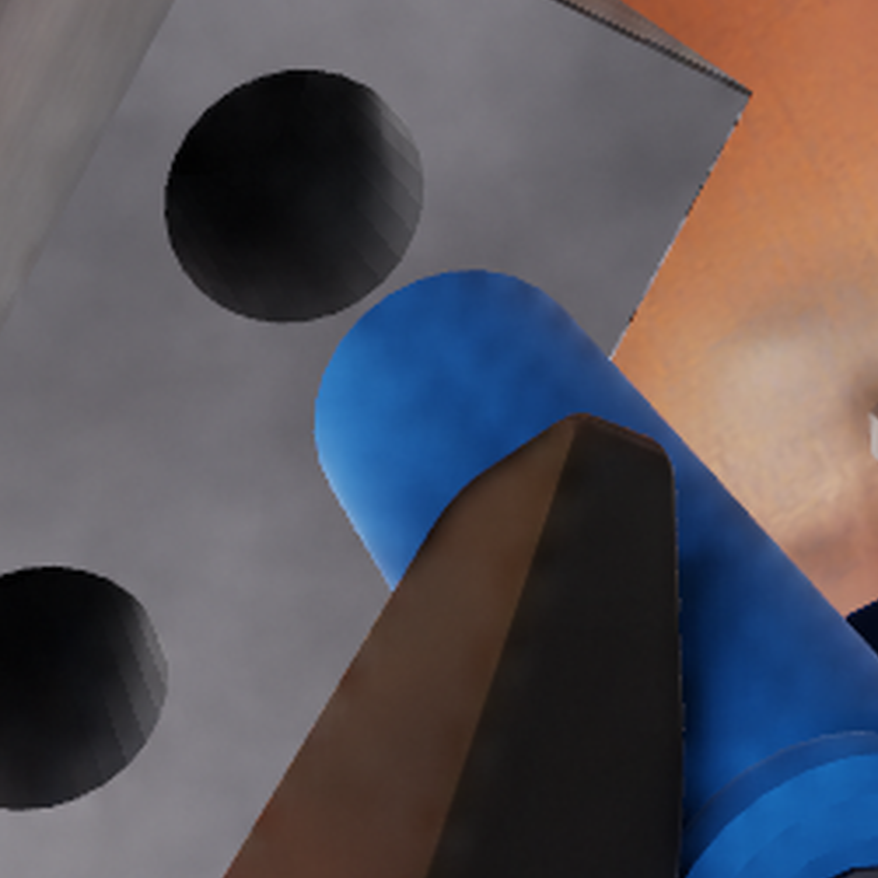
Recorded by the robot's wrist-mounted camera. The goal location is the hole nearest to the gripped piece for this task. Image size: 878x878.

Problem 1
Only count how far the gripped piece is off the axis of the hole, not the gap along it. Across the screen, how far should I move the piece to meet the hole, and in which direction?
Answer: 2 mm to the left

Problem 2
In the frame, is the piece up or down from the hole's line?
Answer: It's down from the line in the frame.
